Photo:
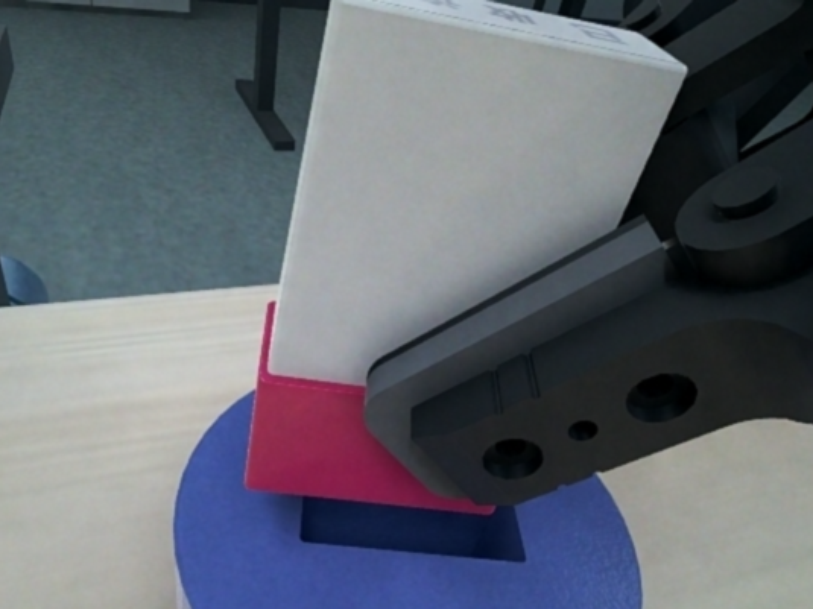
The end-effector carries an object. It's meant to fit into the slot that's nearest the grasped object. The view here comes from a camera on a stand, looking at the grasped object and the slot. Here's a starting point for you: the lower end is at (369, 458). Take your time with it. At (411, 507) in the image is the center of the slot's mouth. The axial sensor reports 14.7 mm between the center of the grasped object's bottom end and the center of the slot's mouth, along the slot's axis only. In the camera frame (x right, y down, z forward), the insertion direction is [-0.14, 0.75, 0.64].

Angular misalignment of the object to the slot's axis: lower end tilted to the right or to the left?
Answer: left

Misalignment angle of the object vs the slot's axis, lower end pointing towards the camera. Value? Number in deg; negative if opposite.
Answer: 1

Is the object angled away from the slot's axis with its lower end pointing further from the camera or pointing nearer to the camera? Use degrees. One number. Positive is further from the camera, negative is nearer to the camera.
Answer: -1

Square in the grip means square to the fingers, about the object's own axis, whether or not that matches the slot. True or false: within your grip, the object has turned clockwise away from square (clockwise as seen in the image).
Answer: False

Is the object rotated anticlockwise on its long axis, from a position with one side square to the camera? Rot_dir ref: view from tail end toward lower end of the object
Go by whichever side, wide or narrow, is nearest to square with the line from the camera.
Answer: yes

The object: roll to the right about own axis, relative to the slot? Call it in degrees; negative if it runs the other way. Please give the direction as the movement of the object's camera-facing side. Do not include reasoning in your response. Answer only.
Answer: 1

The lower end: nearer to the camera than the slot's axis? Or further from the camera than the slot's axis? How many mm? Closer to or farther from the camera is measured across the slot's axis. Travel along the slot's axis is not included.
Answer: 5.1 mm nearer

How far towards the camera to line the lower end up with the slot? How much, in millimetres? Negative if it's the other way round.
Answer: -5.1
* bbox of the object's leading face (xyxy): [243, 405, 493, 516]
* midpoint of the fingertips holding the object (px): (446, 359)
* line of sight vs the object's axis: 43°
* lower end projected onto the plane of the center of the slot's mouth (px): (355, 513)
